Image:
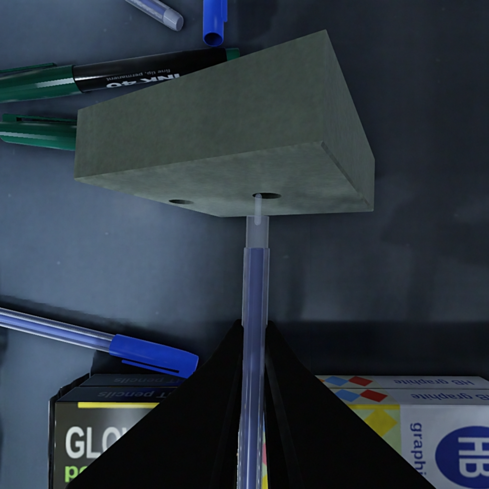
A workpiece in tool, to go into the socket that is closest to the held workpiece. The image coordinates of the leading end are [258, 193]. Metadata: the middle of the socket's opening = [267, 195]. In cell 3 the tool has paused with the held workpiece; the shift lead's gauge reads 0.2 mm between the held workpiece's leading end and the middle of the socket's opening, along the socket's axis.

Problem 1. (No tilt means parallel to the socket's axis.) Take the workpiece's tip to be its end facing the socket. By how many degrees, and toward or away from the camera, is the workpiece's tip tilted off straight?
3 degrees, toward the camera.
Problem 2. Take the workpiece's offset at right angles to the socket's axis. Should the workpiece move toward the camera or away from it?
away
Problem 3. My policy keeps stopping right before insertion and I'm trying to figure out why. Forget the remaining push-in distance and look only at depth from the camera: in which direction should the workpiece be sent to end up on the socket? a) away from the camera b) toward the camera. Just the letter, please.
a
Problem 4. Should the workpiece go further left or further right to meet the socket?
right
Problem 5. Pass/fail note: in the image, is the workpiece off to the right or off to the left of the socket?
Off to the left
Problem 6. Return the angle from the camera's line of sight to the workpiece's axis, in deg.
81 degrees
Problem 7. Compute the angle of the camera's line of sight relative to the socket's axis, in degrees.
78 degrees
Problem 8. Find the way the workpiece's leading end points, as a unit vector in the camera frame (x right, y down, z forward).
[0.03, -1.00, -0.01]
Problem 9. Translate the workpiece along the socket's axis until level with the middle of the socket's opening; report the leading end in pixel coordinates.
[258, 192]
